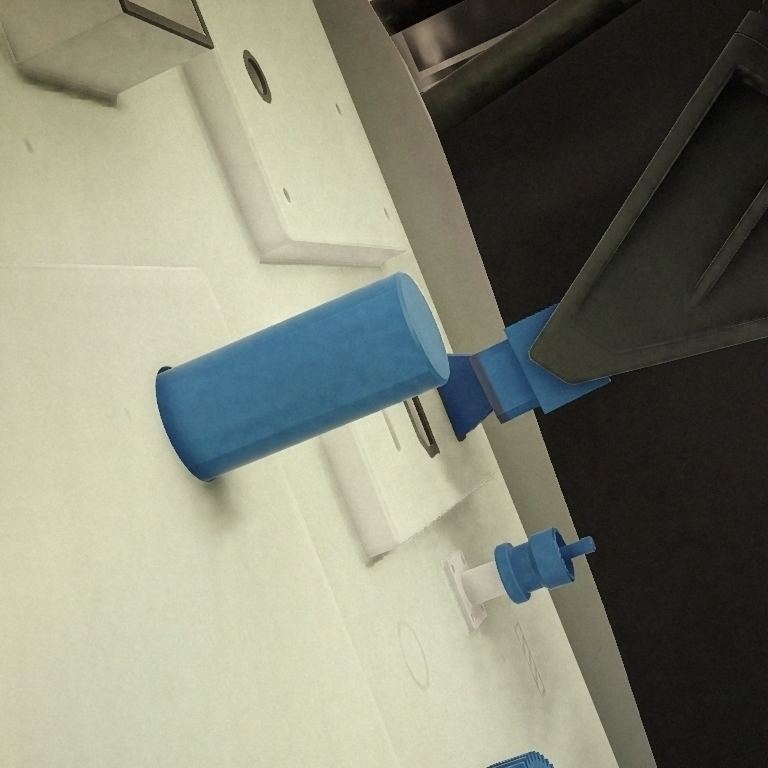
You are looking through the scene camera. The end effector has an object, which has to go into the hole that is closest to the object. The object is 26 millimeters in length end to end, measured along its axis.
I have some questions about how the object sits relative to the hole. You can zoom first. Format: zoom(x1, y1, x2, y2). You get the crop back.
zoom(370, 340, 590, 560)
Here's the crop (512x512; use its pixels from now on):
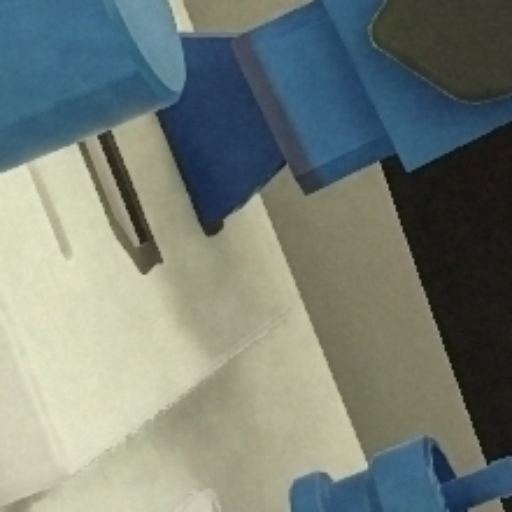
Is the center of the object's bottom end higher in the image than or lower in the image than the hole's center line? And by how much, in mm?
2.2 mm lower
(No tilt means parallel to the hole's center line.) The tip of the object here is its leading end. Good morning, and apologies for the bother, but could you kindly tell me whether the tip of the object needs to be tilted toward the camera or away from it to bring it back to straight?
Away
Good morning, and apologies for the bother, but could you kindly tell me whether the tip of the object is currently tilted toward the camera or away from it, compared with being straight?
Toward
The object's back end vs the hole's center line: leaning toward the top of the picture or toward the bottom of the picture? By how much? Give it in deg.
4 degrees up
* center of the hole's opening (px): [104, 159]
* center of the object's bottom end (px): [269, 117]
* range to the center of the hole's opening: 35.8 cm
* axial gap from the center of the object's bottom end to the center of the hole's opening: 17.1 mm
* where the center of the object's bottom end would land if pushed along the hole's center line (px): [111, 180]
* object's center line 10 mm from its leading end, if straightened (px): [363, 80]
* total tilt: 6 degrees
